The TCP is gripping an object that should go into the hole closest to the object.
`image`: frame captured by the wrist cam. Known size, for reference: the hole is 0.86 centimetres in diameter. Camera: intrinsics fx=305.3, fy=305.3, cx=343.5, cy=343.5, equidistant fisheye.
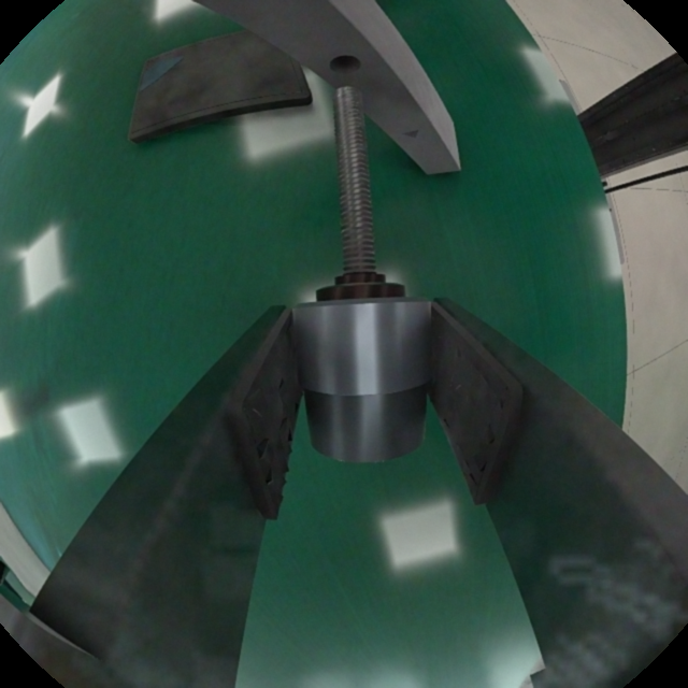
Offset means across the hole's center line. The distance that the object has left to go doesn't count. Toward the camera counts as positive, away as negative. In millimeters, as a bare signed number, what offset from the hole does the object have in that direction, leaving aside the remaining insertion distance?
-3.3
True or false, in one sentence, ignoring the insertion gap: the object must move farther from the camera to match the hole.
False, it must not move farther from the camera.
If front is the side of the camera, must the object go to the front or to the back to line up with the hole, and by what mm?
To the front, 3.3 mm.
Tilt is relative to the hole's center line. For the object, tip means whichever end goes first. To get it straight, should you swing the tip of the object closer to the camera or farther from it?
closer
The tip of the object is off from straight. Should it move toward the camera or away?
toward
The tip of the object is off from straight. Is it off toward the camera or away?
away
